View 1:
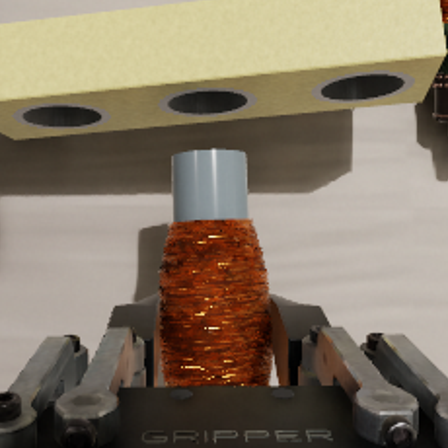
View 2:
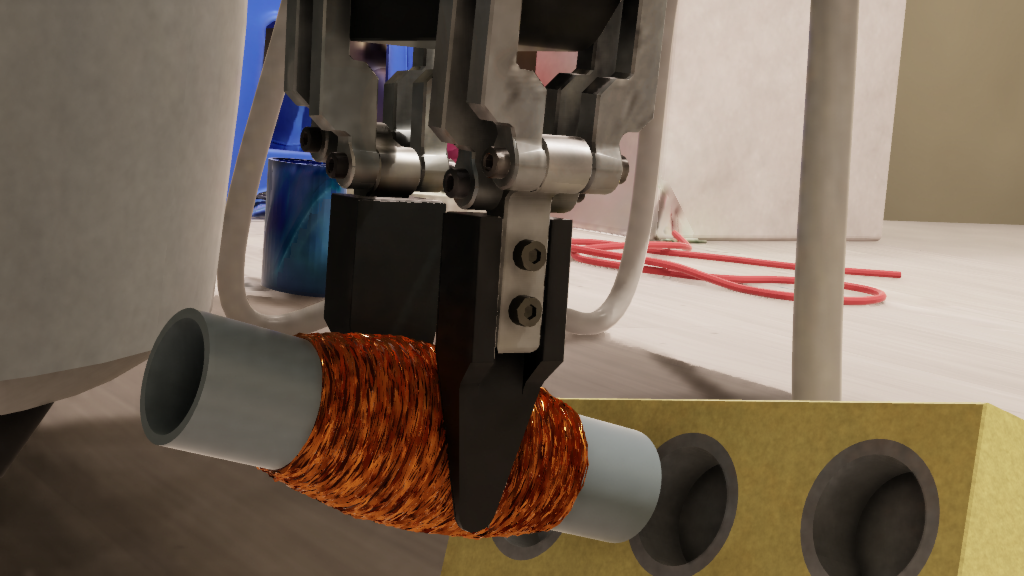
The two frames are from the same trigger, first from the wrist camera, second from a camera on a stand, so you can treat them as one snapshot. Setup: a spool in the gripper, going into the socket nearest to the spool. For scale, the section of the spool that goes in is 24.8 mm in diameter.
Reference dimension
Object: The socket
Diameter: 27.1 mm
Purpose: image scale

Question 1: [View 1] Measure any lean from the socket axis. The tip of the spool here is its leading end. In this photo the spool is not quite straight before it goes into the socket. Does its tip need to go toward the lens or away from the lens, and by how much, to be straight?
Away from the lens, 4°
